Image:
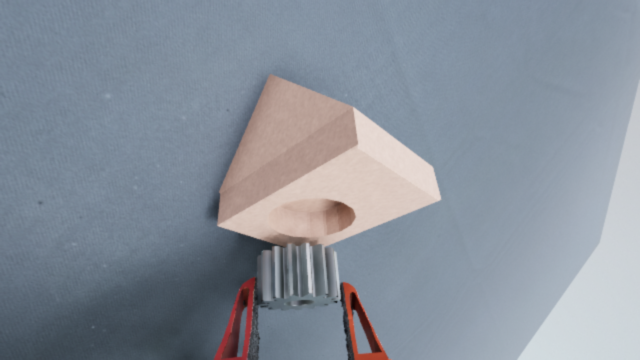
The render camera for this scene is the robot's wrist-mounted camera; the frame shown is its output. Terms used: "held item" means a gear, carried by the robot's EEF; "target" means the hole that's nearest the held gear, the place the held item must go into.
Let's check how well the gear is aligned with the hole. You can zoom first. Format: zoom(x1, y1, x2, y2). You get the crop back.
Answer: zoom(220, 150, 420, 350)
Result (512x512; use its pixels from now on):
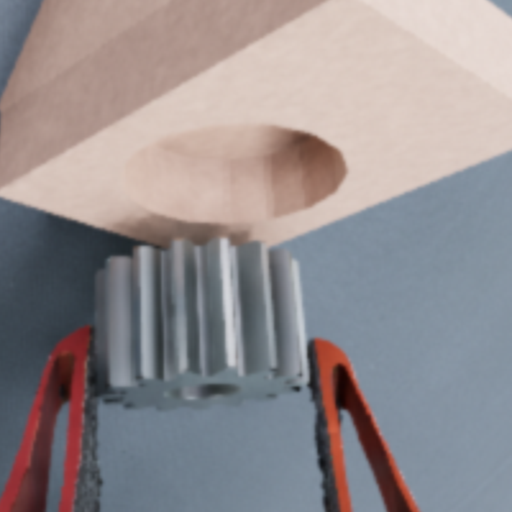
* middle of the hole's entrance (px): (234, 178)
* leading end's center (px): (197, 269)
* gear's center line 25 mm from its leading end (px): (203, 391)
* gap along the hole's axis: 7.0 mm
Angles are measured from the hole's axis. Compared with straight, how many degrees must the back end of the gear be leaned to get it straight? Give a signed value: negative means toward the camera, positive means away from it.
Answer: -3°
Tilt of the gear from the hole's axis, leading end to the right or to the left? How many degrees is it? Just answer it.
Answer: left, 1°
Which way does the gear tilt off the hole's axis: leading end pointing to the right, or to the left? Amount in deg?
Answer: left, 1°
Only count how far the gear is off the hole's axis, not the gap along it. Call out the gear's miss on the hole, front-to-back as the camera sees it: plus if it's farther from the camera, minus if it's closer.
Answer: +28.8 mm
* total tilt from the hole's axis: 4°
